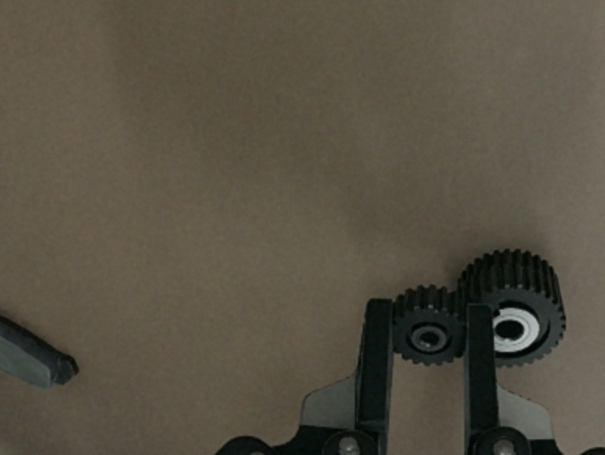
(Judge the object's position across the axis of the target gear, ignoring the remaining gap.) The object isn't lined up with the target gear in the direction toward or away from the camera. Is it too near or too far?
Too near
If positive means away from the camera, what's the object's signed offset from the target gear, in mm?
-6.0 mm
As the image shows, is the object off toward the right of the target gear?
No
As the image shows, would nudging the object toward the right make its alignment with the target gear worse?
No
